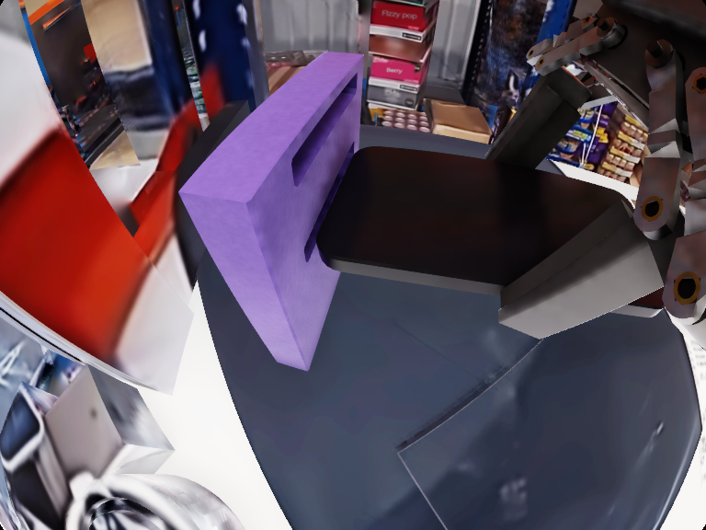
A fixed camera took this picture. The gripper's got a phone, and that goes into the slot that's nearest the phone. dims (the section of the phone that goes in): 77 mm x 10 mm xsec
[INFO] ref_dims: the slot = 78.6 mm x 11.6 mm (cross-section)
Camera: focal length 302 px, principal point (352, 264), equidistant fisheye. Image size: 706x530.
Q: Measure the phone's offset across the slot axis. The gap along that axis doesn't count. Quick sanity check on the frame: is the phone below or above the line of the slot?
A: Below

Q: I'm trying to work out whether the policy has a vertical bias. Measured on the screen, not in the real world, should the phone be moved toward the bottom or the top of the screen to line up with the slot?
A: Top

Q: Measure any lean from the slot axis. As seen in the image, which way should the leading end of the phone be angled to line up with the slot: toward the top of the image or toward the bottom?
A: top

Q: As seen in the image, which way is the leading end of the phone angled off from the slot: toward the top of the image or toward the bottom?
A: bottom

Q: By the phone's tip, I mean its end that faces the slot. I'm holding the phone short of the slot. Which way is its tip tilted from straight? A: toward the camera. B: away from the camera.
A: B
